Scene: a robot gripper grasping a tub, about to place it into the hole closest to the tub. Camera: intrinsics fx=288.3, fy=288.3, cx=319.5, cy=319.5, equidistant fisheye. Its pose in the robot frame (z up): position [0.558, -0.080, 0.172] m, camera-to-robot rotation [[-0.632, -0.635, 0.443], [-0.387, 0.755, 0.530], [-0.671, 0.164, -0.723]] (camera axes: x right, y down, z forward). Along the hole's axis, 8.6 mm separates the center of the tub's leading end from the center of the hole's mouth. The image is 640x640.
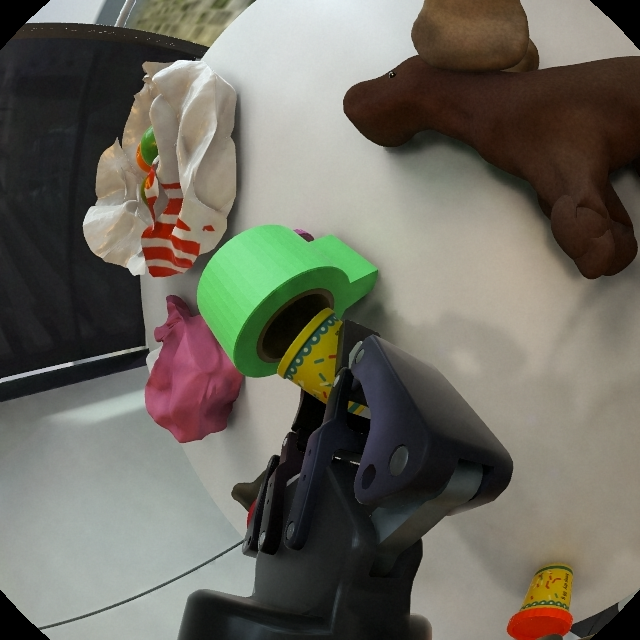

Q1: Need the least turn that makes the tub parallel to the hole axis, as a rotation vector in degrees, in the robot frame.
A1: [0, 18, 3]
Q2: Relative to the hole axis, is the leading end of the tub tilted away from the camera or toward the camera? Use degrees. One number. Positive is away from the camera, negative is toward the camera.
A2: -16
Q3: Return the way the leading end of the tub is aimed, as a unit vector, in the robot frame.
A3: [0.95, -0.06, 0.31]
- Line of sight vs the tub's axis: 80 degrees
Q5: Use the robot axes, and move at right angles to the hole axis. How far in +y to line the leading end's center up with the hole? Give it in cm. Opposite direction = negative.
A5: -0.18
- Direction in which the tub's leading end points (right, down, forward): [-0.79, -0.60, 0.17]
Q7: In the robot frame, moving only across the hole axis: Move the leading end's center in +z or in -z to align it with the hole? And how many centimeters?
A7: 0.17 cm -z
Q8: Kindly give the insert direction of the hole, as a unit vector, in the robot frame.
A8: [1.00, 0.00, 0.00]
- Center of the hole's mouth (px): (297, 328)
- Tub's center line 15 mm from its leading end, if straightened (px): (320, 360)
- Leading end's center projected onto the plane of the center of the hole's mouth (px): (294, 331)
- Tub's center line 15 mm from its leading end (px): (324, 357)
